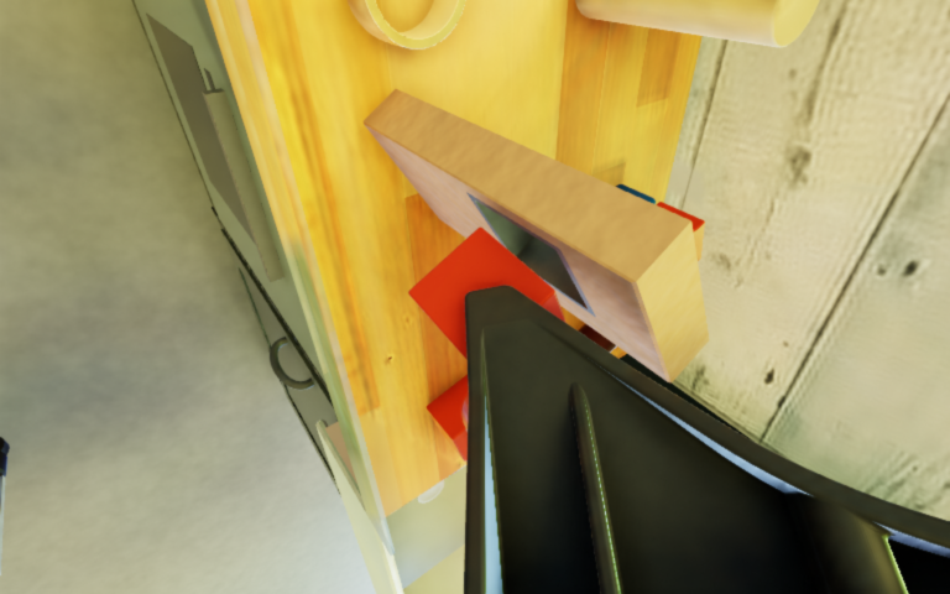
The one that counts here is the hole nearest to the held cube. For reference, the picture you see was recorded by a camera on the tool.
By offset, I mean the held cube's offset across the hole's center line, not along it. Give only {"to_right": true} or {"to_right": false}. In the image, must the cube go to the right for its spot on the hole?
{"to_right": false}
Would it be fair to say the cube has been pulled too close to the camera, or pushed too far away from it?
pulled
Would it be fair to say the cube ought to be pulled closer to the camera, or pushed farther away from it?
pushed
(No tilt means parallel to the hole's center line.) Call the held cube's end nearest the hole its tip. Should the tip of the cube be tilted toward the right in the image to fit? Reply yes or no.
no
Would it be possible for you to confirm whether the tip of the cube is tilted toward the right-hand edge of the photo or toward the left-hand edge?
It is tilted toward the right-hand edge.
